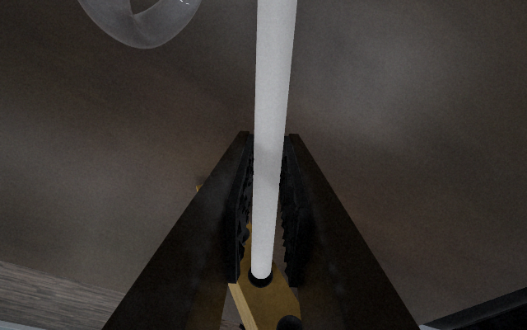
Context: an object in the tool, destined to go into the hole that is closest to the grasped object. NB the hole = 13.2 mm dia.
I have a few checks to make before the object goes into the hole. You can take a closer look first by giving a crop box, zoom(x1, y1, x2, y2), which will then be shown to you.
zoom(210, 200, 310, 300)
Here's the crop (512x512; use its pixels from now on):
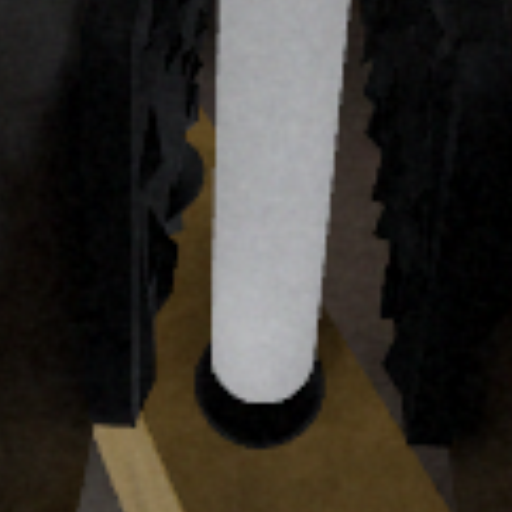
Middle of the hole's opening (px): (259, 381)
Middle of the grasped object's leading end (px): (262, 358)
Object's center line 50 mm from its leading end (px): (283, 17)
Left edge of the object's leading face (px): (211, 354)
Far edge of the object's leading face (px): (265, 312)
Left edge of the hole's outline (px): (200, 376)
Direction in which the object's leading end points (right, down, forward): [-0.04, 0.86, 0.52]
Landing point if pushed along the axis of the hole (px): (261, 366)
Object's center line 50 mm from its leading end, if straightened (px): (282, 45)
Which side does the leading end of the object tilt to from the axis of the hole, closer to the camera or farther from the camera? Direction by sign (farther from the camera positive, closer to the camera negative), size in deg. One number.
-4
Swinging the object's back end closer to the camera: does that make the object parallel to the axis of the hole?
Yes
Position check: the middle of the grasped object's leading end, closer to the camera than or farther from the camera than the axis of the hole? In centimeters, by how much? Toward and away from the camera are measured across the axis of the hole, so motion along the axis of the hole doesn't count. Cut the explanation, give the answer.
Farther, 0.16 cm
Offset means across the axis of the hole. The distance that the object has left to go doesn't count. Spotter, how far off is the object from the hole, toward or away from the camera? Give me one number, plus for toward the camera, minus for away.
-1.6 mm
